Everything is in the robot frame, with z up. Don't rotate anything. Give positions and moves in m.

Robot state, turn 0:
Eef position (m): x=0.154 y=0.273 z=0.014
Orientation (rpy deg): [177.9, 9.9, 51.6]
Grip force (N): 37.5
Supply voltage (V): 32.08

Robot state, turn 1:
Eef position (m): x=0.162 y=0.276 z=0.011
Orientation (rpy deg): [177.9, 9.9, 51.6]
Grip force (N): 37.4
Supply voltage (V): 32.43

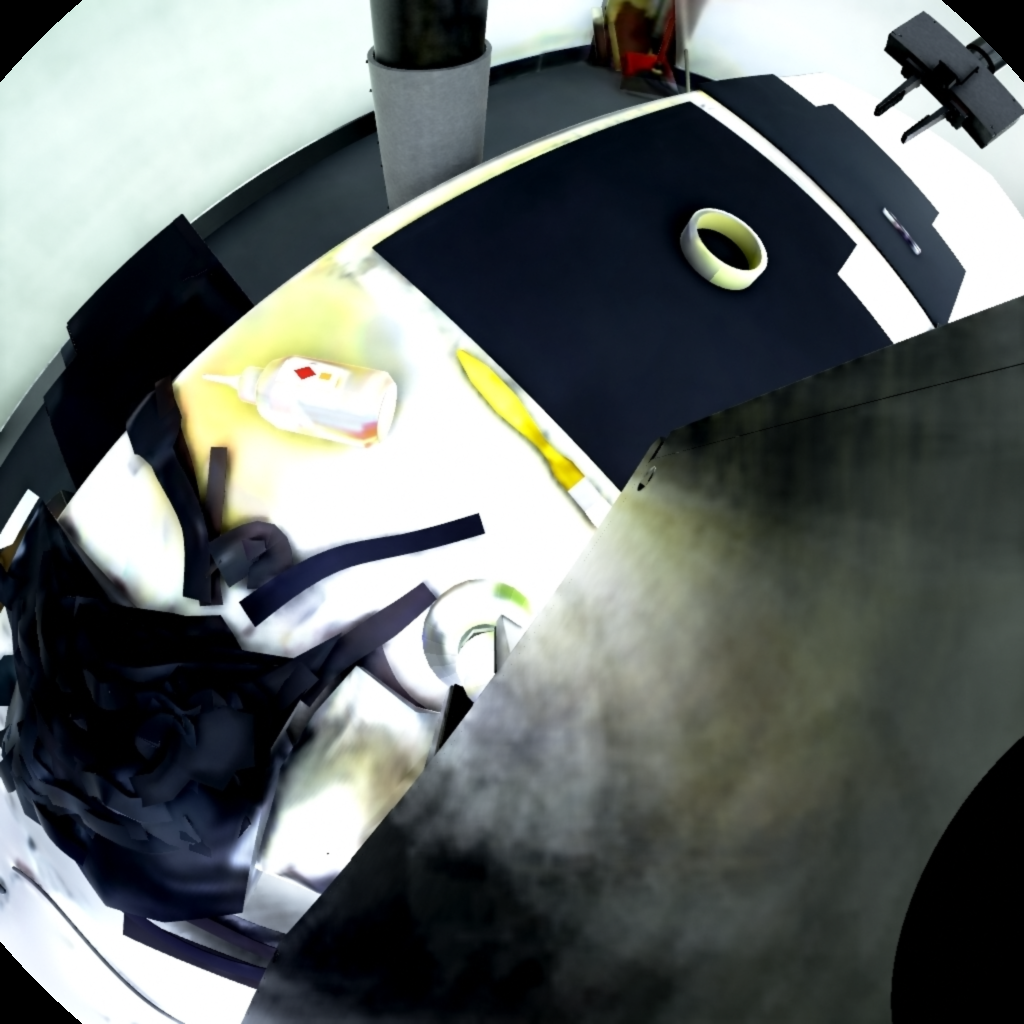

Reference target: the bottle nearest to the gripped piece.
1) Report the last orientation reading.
[177.9, 9.9, 51.6]
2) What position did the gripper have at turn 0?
x=0.154 y=0.273 z=0.014
